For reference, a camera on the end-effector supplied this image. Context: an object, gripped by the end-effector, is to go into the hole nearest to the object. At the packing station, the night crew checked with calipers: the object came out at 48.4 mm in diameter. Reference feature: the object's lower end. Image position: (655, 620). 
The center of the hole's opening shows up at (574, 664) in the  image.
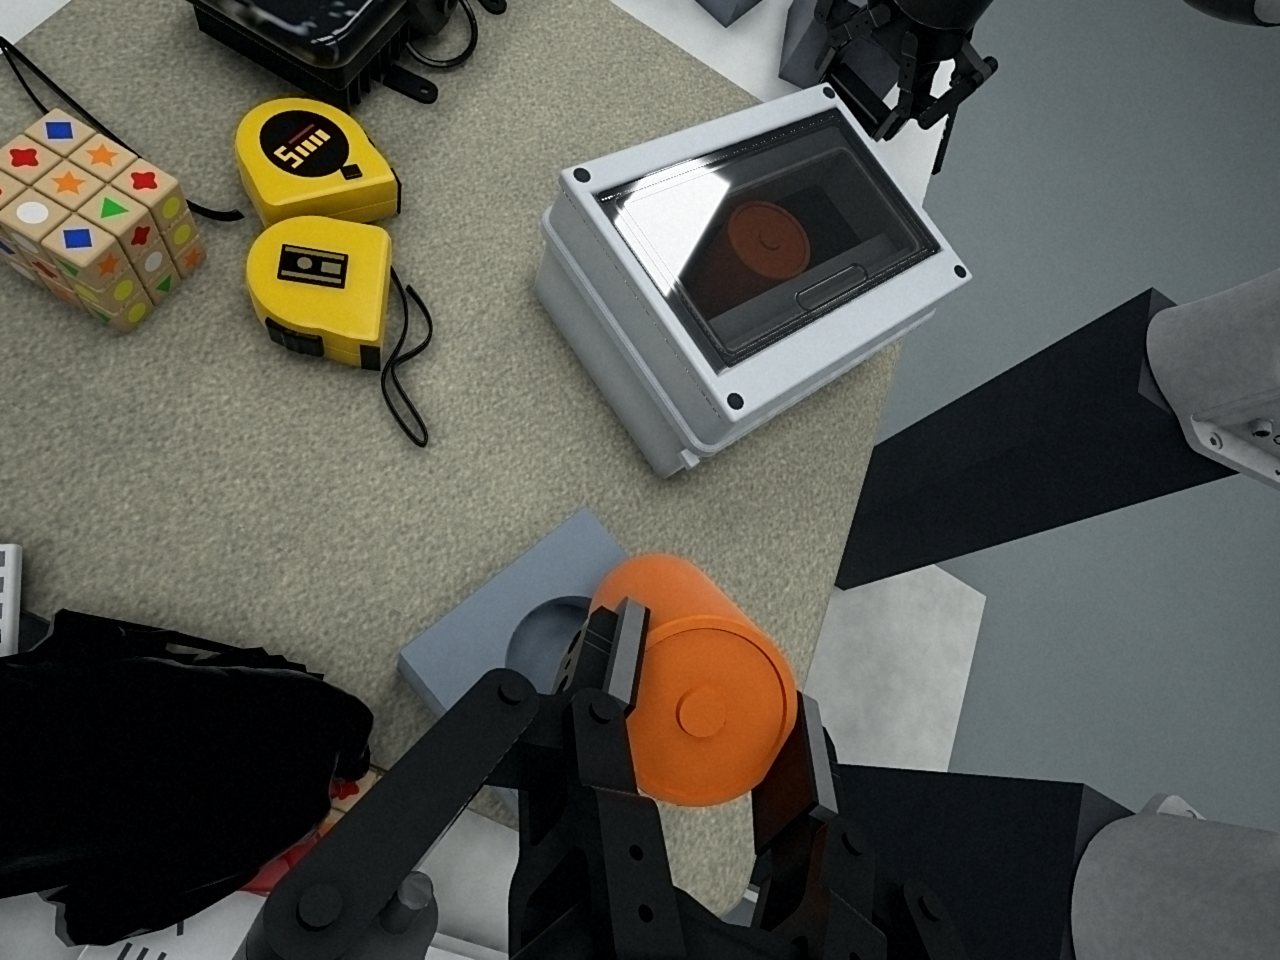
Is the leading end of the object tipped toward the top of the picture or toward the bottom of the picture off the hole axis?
Up
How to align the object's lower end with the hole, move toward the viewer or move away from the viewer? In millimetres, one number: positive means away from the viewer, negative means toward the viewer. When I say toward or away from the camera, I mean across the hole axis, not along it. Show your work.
Leading end at (655, 620), hole at (574, 664)
Gap along the axis ≈ 32.6 mm
Pushed straight in, it lands at (627, 632)
Its miss has a component of 60.6 px away from the viewer
Scale that way ≈ 2.47 px/mm
Offset = 60.6 / 2.47 = 24.5 mm
Answer: -24.5
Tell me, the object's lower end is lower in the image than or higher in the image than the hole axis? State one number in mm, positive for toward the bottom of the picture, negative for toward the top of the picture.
-4.7
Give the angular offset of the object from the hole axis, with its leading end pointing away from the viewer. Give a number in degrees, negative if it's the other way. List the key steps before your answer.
Leading end at (655, 620)
50 mm back along its center line: (680, 669)
If it were straight, that would be at (714, 598)
The difference has a component of 48.9 px toward the viewer
At about 3.14 px/mm, that's 48.9 / 3.14 = 15.6 mm
Its rear end leans asin(15.6 / 50) = 18° that way, so its leading end points away from the viewer
Answer: 18
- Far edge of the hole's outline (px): (635, 641)
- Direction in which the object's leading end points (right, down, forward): [-0.12, -0.08, 0.99]
